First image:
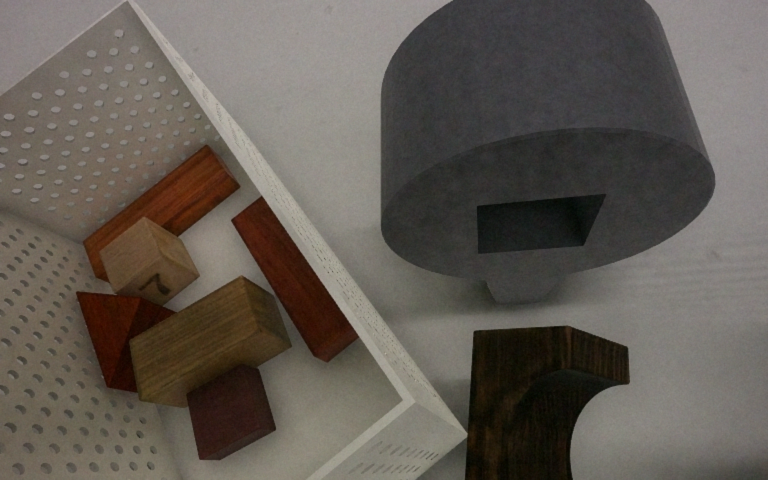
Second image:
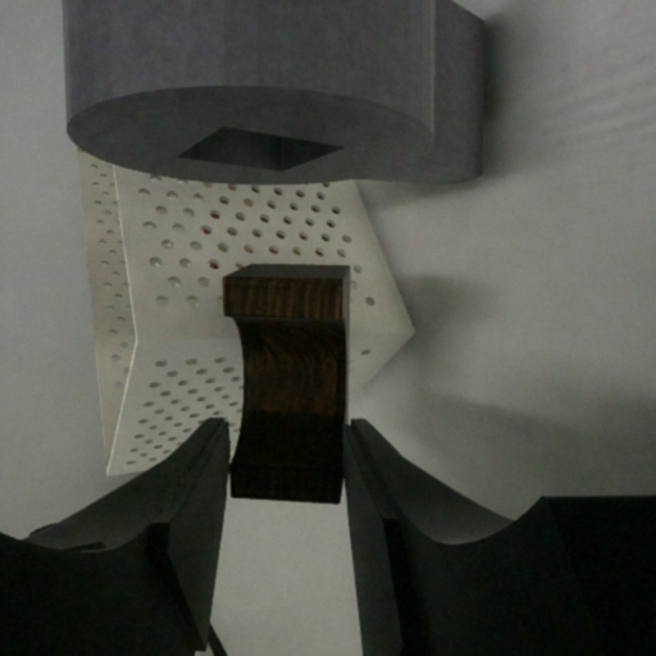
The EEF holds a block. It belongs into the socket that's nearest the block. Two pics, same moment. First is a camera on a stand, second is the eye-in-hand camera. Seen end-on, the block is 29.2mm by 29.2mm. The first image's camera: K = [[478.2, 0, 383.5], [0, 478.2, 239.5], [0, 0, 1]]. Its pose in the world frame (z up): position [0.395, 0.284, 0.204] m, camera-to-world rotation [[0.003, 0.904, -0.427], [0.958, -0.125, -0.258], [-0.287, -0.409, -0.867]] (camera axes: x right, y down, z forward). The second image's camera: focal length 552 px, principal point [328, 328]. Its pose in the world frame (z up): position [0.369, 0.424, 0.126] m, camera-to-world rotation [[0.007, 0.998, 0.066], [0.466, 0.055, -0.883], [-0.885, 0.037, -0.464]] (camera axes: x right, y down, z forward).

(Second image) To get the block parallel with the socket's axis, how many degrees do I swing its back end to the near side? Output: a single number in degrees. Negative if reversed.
9.3
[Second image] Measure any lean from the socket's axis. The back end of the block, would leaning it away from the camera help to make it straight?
No
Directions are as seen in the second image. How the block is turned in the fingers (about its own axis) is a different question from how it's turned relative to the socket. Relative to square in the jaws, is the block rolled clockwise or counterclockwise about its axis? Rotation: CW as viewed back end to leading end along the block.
counterclockwise
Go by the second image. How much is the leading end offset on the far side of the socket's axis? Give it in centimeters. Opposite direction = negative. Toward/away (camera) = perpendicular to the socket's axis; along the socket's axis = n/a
0.36
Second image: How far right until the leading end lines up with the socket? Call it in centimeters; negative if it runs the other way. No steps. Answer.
-0.83
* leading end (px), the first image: [549, 337]
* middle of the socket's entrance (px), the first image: [534, 227]
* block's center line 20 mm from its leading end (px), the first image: [548, 415]
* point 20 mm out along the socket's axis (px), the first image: [545, 294]
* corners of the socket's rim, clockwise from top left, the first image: [476, 205], [607, 193], [583, 245], [478, 254]
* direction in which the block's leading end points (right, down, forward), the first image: [0.12, -0.94, 0.33]
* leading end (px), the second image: [291, 270]
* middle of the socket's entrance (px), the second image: [257, 152]
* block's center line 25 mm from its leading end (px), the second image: [292, 361]
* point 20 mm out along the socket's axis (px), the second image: [259, 232]
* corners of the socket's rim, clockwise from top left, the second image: [175, 157], [223, 126], [346, 147], [282, 171]
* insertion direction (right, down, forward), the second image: [-0.01, -1.00, -0.07]
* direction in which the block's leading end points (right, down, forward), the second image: [0.01, -0.97, -0.23]
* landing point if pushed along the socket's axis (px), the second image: [290, 156]
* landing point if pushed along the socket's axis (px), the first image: [534, 240]
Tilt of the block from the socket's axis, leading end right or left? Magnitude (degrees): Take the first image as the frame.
right, 8.7°
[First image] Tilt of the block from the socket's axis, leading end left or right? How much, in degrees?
right, 8.7°
